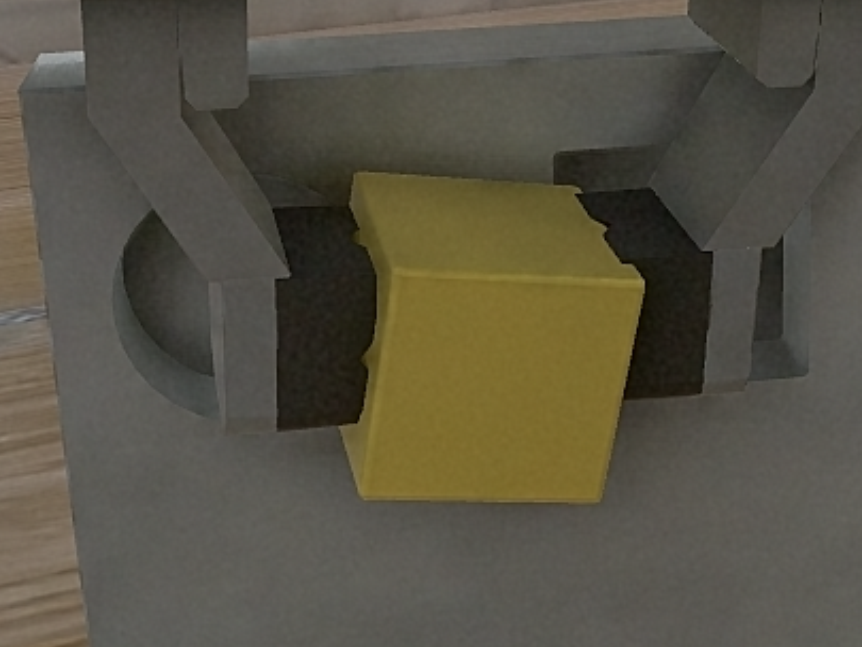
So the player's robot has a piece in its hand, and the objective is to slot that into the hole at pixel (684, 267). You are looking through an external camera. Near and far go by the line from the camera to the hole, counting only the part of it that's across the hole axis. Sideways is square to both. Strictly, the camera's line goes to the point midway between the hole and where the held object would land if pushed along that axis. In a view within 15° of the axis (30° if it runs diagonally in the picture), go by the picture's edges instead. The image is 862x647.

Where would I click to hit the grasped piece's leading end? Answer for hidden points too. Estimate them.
(451, 283)

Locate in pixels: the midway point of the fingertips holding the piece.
(476, 399)

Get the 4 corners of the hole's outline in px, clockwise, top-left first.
(552, 151), (811, 133), (809, 376), (560, 397)

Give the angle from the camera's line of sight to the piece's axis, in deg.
28°

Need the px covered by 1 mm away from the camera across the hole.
8.4

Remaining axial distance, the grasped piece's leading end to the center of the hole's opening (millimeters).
3 mm

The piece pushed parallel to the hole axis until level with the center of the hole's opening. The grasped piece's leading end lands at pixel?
(449, 275)

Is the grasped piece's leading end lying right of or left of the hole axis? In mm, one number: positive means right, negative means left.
-24

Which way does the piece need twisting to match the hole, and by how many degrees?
Counterclockwise, 11°

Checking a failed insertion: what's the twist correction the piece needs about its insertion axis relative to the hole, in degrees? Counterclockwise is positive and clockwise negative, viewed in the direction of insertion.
11°

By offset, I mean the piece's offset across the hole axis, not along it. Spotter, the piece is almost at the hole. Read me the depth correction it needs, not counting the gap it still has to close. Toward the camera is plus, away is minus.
-10 mm

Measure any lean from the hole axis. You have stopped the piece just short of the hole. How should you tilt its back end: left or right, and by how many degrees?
Left, 4°

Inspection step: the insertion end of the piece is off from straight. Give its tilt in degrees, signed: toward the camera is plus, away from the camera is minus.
8°

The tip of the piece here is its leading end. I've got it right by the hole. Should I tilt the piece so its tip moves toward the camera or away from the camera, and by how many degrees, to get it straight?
Tip away from the camera, 8°

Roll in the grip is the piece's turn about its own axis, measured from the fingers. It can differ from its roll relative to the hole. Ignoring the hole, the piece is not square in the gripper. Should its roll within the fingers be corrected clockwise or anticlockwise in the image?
Anticlockwise
